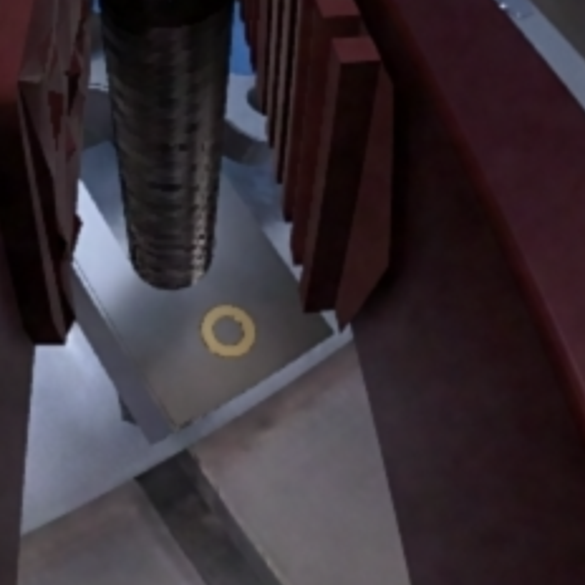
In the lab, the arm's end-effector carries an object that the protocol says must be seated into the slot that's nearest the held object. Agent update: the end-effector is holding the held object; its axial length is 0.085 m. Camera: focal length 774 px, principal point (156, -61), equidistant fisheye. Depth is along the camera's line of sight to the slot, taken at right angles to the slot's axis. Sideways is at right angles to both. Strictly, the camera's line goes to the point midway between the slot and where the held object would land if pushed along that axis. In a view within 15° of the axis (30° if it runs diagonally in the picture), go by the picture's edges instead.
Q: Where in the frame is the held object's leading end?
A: (171, 252)
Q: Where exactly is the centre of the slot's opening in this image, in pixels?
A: (130, 179)
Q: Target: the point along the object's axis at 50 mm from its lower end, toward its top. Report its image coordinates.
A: (168, 94)
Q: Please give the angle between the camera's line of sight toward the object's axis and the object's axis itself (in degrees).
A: 23°
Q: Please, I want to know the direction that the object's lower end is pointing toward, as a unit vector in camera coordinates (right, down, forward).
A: [0.02, 0.73, 0.69]
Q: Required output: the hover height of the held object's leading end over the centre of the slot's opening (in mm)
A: 14.7 mm
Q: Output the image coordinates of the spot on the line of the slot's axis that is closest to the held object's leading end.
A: (146, 144)
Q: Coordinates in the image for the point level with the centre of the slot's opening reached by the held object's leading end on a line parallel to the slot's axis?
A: (152, 280)
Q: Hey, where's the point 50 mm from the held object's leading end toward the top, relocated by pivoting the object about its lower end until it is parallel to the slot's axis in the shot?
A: (268, 100)
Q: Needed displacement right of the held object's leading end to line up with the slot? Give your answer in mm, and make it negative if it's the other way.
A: -13.5
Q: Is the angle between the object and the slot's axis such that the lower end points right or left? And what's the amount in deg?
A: Right, 13°
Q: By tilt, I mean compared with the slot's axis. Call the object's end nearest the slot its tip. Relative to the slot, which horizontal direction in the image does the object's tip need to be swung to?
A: Left
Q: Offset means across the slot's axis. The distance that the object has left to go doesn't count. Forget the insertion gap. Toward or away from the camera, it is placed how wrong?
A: Too much toward the camera
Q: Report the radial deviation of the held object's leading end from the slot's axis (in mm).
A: 22.8 mm
